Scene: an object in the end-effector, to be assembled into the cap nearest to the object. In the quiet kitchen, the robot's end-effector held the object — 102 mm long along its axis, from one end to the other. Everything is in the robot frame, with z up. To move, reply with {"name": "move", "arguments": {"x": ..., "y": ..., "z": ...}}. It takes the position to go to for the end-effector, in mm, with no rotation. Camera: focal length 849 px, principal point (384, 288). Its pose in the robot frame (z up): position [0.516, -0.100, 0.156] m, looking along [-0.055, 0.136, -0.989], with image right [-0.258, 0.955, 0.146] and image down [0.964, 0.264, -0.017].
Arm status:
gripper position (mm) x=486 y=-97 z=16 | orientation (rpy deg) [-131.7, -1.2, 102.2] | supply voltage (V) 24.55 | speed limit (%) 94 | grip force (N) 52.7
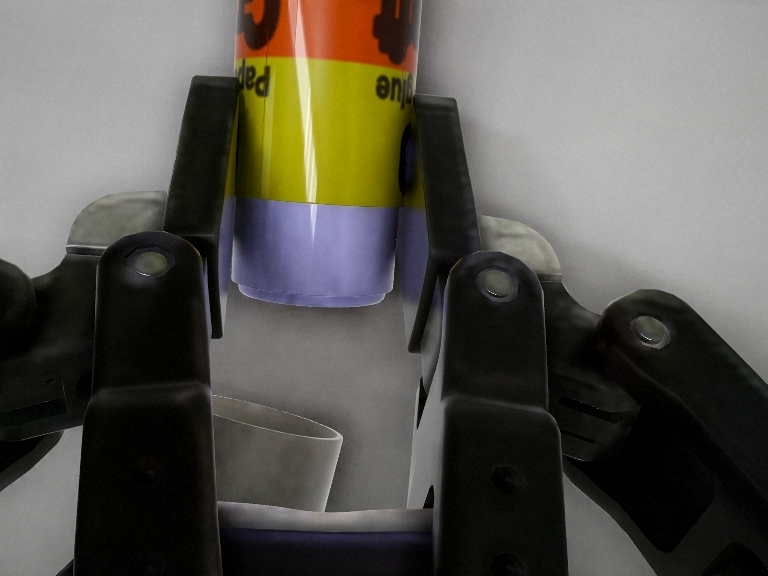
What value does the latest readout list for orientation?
[-131.7, -1.2, 102.2]
